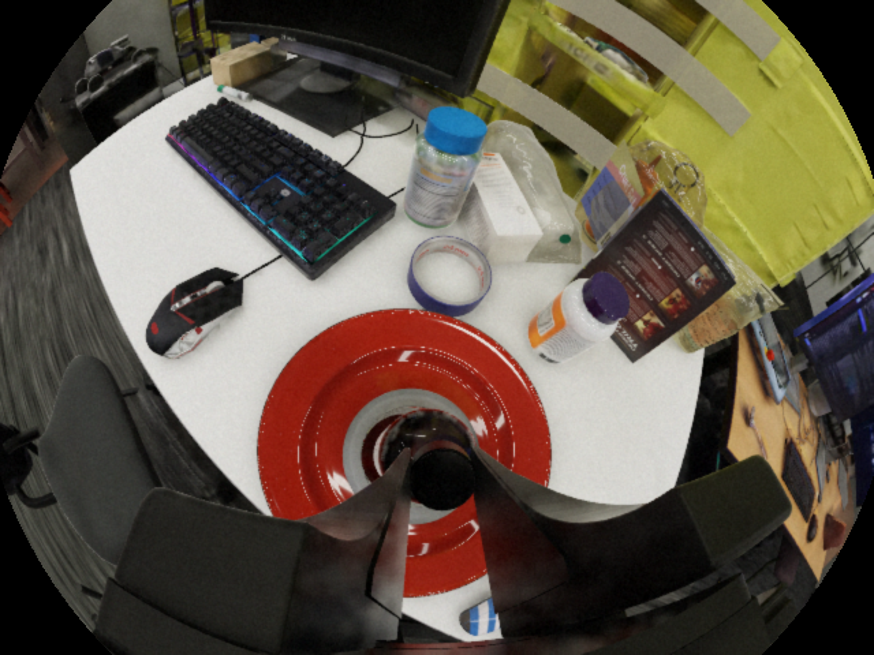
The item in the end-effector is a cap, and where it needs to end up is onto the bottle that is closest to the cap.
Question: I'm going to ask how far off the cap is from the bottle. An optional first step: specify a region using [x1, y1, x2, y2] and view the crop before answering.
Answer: [380, 400, 520, 540]
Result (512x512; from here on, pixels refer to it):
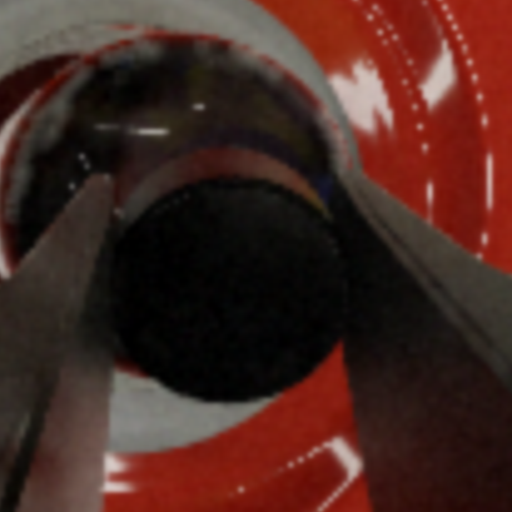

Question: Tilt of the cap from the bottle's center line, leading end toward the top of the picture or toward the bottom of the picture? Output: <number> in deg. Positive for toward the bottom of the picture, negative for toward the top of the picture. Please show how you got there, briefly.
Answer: Leading end at [222, 251]
20 mm back along its center line: [233, 292]
If it were straight, that would be at [267, 258]
The difference has a component of 34.3 px toward the bottom of the picture
At about 9.15 px/mm, that's 34.3 / 9.15 = 3.7 mm
Its tail end leans asin(3.7 / 20) = 11° that way, so its leading end points toward the top of the picture
Answer: -11

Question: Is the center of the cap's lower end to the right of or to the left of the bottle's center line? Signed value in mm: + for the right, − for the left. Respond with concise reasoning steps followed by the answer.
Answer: Leading end at [222, 251], bottle at [237, 208]
Gap along the axis ≈ 8.0 mm
Pushed straight on, it lands at [208, 249]
Its miss has a component of 29.3 px to the left
Scale that way ≈ 7.54 px/mm
Offset = 29.3 / 7.54 = 3.9 mm
Answer: -3.9

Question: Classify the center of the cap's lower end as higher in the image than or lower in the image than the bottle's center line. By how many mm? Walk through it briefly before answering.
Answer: Leading end at [222, 251], bottle at [237, 208]
Gap along the axis ≈ 8.0 mm
Pushed straight on, it lands at [208, 249]
Its miss has a component of 40.2 px toward the bottom of the picture
Scale that way ≈ 7.52 px/mm
Offset = 40.2 / 7.52 = 5.3 mm
Answer: lower, 5.3 mm

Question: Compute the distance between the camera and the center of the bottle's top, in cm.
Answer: 15.4 cm

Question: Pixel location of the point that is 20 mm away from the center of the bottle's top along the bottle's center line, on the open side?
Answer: [281, 208]

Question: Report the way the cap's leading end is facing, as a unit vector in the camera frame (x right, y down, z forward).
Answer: [-0.04, 0.22, 0.98]

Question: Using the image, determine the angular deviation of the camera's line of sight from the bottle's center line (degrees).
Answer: 14°

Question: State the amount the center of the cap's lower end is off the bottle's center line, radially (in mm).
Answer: 6.6 mm
